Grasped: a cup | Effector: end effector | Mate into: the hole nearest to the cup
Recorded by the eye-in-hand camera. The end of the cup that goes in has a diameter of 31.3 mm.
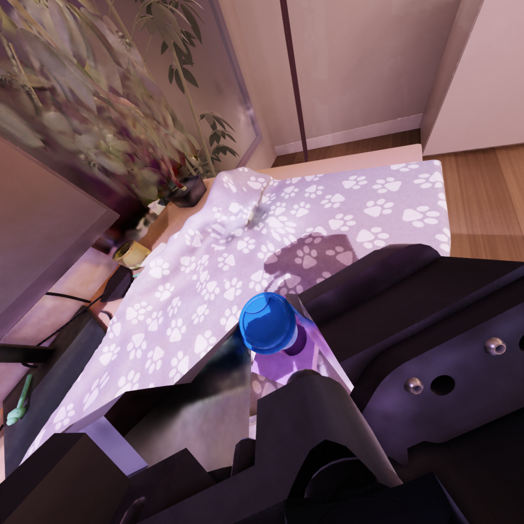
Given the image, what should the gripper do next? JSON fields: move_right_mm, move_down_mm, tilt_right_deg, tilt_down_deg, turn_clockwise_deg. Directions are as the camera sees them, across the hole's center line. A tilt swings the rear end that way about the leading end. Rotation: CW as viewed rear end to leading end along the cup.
{"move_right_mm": 0.3, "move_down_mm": 0.1, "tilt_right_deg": 0, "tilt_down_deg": 0, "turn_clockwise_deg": 0}
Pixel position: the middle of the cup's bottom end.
(281, 331)
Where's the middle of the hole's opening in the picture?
(289, 336)
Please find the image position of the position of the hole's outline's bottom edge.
(290, 355)
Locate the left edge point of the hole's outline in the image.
(272, 337)
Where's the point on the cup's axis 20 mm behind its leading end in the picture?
(274, 326)
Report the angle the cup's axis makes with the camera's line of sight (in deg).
18
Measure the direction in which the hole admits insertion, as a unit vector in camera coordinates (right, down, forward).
[0.36, 0.51, 0.78]
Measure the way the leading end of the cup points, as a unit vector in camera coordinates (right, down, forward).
[0.36, 0.51, 0.78]
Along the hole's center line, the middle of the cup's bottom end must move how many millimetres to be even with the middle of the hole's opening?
Can't tell exactly at this size: roughly 19 to 37 mm. A closer look would settle it.
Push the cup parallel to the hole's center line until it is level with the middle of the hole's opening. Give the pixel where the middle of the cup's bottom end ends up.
(288, 335)
